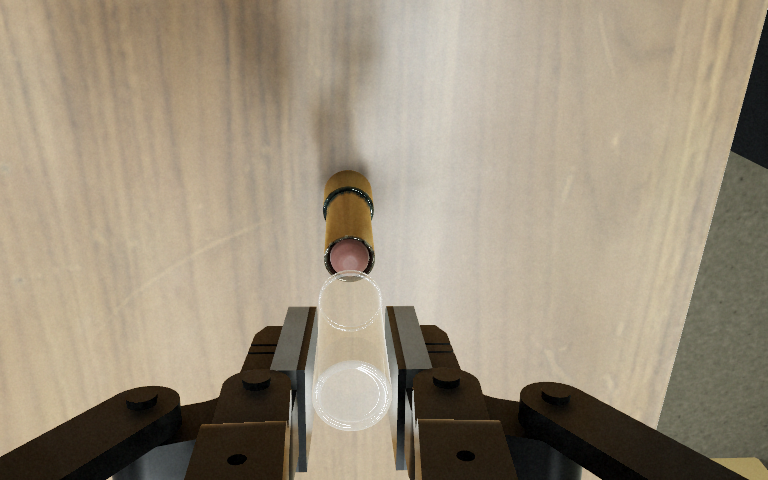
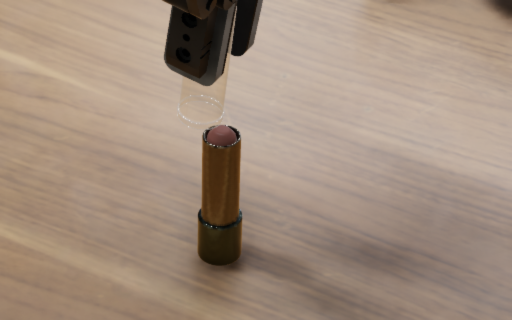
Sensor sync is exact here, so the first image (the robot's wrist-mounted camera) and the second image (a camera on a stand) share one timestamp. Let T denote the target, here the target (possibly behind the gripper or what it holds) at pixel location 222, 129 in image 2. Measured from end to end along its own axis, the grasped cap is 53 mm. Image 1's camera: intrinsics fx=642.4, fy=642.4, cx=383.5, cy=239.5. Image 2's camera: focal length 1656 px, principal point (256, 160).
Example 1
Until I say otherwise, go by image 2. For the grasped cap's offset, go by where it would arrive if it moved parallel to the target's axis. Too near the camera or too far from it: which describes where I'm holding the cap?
Too far from it.
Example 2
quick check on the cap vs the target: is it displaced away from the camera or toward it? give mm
away from the camera, 5 mm
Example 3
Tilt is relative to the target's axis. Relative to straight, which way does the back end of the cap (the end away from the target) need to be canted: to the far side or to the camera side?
Far side
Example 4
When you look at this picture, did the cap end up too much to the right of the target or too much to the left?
left
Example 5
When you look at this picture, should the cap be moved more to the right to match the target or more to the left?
right
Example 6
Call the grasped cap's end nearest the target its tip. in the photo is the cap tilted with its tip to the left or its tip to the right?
left
